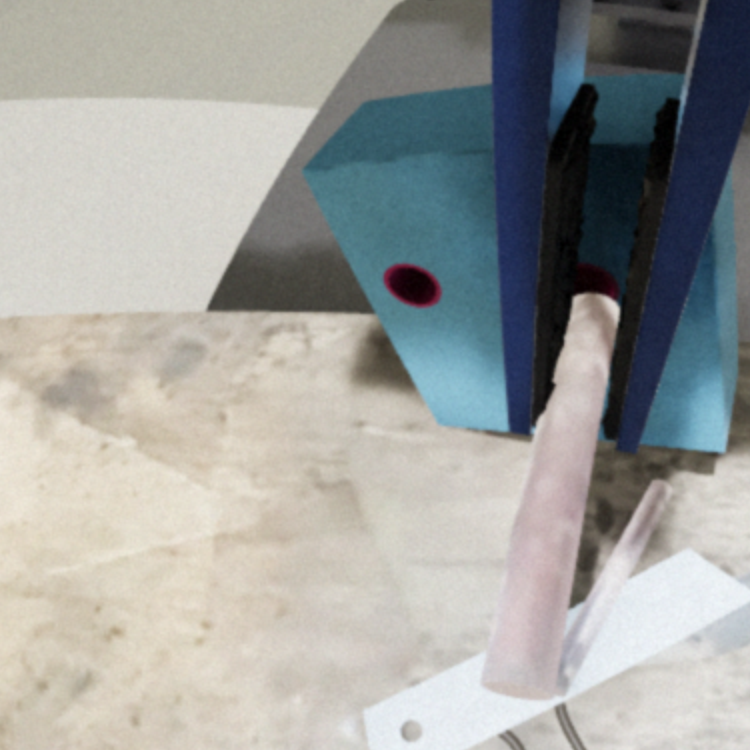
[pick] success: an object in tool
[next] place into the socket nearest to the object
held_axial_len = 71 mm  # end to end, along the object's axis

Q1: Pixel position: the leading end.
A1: (592, 310)
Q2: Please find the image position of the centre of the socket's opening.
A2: (584, 287)
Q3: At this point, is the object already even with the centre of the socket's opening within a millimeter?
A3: No
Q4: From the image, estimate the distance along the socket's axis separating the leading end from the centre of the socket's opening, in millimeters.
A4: 5.4
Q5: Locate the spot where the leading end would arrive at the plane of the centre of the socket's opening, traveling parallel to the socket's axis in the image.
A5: (599, 291)
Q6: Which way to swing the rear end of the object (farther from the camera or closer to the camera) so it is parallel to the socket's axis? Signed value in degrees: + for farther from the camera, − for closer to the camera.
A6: 2
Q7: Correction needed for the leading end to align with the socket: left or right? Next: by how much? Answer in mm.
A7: 3.0 mm left
